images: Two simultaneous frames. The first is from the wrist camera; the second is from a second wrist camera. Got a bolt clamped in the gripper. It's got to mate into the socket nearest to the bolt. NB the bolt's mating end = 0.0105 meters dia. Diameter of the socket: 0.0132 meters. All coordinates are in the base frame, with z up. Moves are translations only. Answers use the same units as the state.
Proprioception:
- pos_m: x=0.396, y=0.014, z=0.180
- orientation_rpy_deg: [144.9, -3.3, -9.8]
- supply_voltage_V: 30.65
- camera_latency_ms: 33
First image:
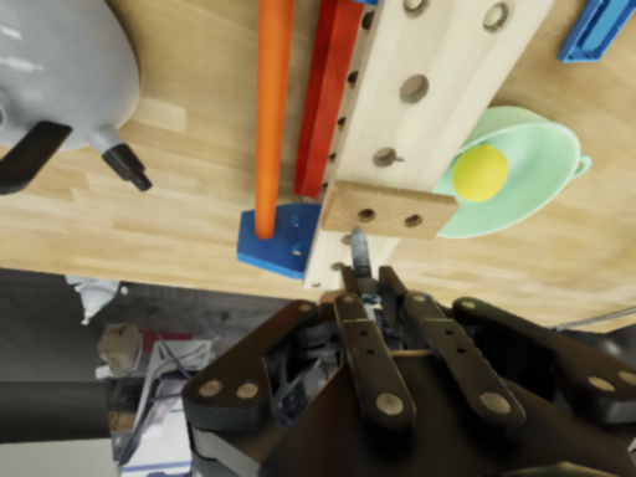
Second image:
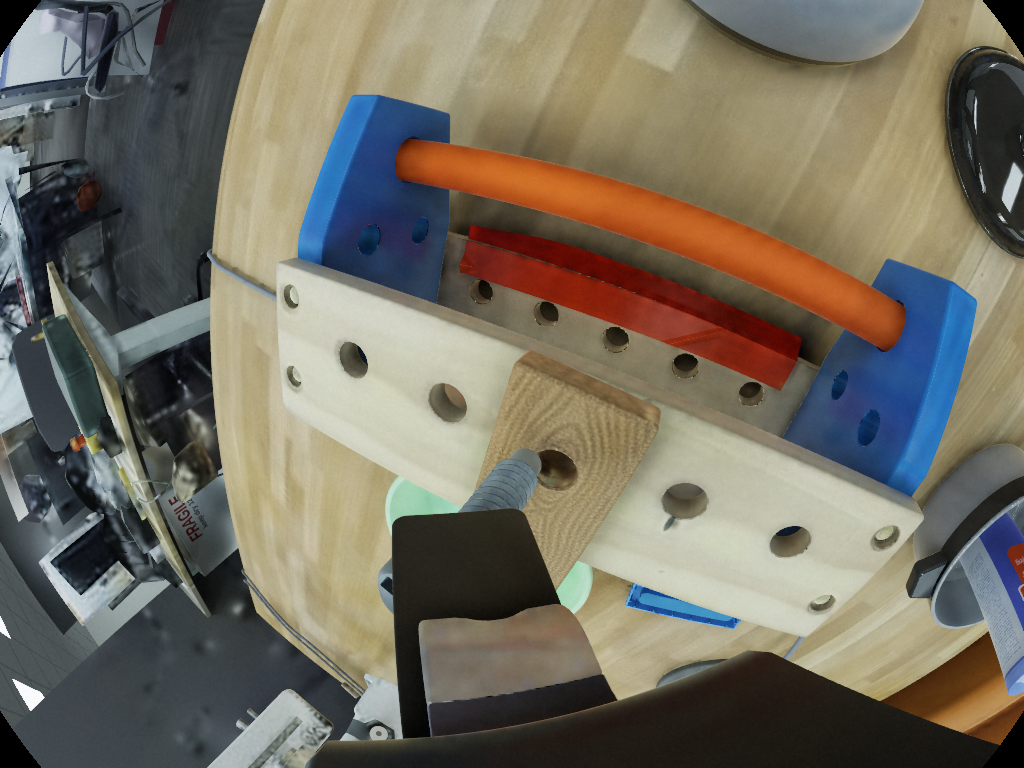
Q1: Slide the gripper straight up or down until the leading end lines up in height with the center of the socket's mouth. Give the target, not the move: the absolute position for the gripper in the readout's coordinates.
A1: x=0.396, y=0.014, z=0.172
